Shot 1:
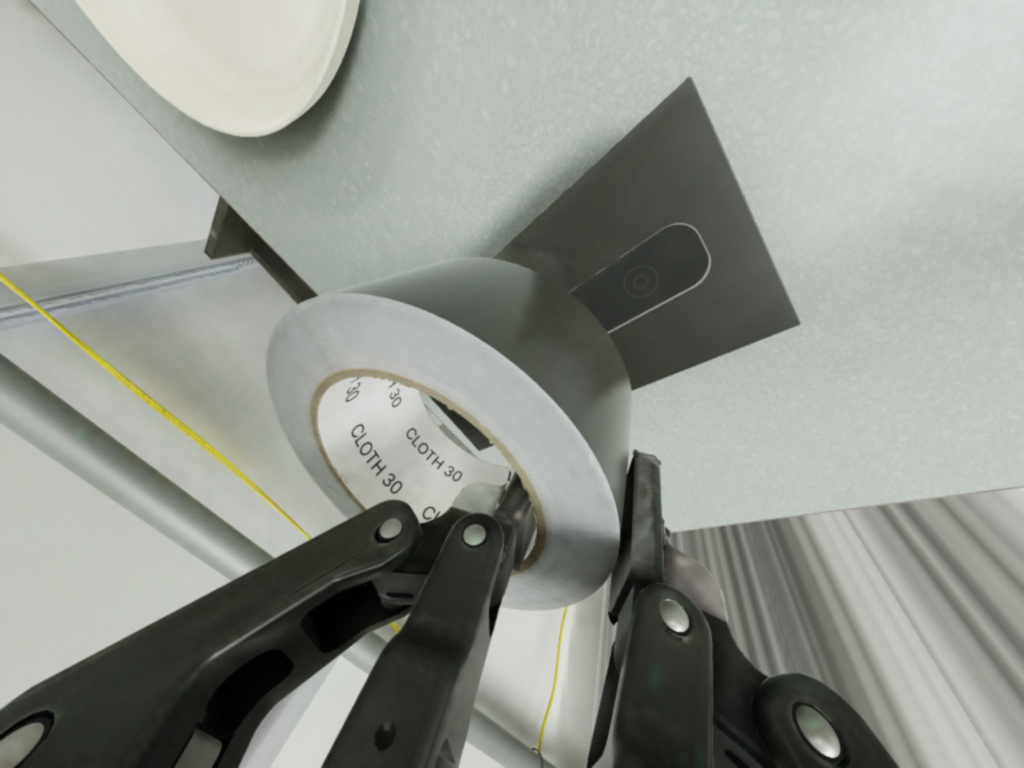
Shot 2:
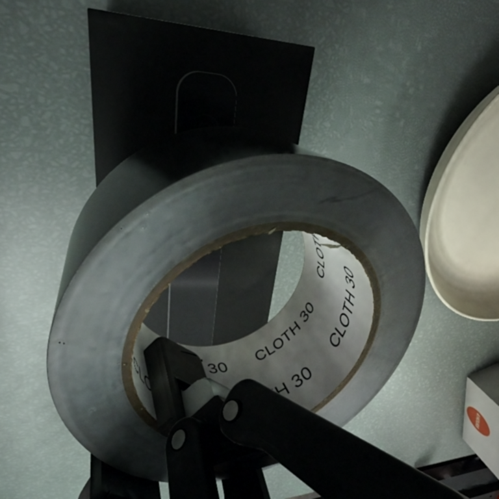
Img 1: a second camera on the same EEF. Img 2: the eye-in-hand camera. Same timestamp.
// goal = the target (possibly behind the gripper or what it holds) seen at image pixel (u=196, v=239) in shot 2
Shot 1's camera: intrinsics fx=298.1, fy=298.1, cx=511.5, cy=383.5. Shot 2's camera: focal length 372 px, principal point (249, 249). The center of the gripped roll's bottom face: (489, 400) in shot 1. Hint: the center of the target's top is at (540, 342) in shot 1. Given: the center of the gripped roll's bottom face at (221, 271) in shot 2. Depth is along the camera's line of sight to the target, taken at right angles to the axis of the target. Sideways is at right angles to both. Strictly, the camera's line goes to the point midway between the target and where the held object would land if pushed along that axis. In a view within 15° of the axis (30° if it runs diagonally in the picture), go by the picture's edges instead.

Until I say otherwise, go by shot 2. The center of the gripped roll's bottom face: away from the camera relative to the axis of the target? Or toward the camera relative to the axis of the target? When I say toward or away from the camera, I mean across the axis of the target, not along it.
Toward

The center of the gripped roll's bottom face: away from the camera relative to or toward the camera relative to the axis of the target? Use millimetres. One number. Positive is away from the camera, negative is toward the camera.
-7

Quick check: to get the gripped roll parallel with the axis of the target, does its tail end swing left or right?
Left

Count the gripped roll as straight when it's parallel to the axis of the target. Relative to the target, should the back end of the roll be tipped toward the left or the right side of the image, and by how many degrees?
Toward the left side, 4 degrees
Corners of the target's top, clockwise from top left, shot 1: (388, 352), (691, 71), (804, 324), (479, 451)
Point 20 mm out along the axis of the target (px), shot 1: (529, 359)
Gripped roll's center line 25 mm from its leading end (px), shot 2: (239, 304)
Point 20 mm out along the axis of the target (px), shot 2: (202, 255)
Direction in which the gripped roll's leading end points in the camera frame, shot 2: [-0.33, -0.42, 0.85]
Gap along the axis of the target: 53 mm
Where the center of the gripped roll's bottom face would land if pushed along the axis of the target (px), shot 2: (202, 224)
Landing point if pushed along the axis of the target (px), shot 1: (525, 347)

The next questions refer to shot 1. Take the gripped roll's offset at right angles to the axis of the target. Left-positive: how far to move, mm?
-6 mm
